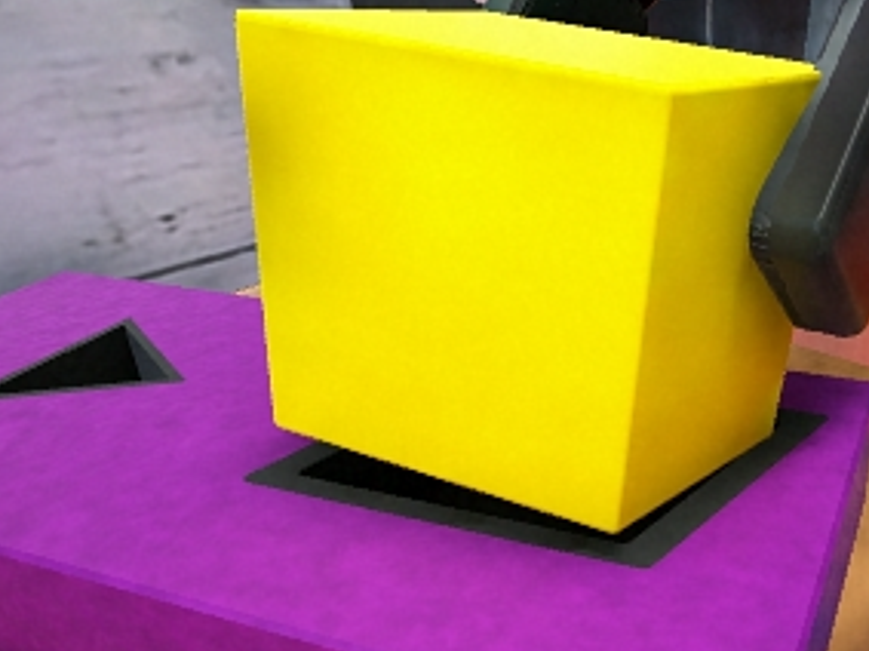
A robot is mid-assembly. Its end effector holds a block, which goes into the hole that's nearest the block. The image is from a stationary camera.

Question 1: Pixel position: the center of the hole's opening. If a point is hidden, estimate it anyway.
(547, 446)

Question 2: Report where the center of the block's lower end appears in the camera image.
(535, 431)

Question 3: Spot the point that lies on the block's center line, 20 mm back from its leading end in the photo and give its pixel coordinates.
(547, 259)

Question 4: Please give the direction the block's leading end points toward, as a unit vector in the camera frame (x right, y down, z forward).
[-0.11, 0.87, 0.48]

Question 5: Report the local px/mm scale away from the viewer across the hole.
4.4

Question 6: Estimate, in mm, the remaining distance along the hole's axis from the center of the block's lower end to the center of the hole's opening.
4.2 mm

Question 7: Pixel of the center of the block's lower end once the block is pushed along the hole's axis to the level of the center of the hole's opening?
(537, 463)

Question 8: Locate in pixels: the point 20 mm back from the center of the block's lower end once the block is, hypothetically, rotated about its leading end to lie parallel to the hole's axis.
(520, 258)

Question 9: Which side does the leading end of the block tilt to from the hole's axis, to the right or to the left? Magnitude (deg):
8 degrees left

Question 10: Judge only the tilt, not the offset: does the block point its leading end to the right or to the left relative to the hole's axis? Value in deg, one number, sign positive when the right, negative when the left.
-8

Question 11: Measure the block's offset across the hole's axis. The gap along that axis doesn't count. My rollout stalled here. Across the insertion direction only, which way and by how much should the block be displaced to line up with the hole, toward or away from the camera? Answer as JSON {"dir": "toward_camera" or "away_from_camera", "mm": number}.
{"dir": "away_from_camera", "mm": 3.5}

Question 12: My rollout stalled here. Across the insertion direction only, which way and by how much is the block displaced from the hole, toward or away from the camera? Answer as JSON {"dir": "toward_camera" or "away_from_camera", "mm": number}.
{"dir": "toward_camera", "mm": 3.5}

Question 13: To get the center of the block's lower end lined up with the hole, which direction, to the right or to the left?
right

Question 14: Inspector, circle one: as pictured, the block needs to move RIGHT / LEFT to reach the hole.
Right
